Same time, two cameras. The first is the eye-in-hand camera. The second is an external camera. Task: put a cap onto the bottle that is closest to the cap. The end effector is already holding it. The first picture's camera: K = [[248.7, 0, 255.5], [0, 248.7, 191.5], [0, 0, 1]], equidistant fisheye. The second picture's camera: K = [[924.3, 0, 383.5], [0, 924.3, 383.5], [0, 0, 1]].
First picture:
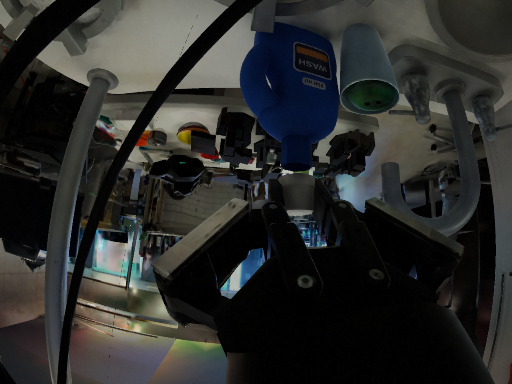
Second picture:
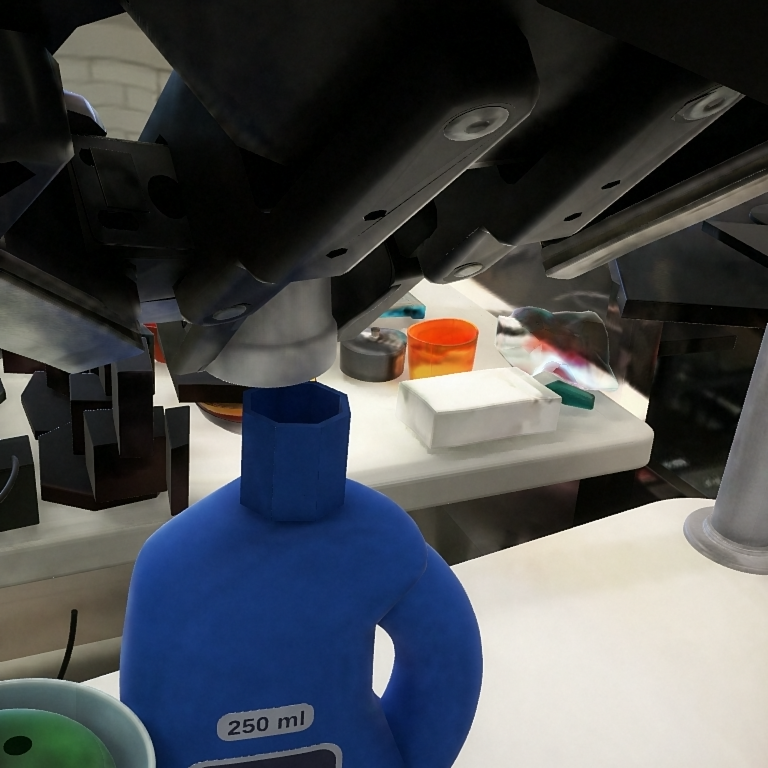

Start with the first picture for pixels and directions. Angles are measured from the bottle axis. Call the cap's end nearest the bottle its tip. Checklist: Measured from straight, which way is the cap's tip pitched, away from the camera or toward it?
The tip is pitched 3° away from the camera.
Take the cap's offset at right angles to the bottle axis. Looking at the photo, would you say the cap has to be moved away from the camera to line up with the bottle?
No
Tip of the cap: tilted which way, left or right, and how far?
4° to the left
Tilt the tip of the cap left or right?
Right
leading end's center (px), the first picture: [296, 179]
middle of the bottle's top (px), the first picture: [296, 166]
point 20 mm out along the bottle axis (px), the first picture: [295, 197]
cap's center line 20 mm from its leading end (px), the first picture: [297, 208]
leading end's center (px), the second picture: [266, 353]
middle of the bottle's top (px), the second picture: [296, 402]
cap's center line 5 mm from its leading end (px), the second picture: [266, 328]
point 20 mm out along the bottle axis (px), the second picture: [302, 295]
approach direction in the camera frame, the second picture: [-0.09, 0.91, 0.42]
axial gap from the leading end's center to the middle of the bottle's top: 6 mm
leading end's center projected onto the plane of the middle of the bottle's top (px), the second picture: [265, 381]
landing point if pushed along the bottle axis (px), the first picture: [296, 171]
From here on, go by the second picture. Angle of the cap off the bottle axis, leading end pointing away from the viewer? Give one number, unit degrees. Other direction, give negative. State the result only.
5
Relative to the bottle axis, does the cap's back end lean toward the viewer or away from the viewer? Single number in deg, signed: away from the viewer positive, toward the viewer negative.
-5
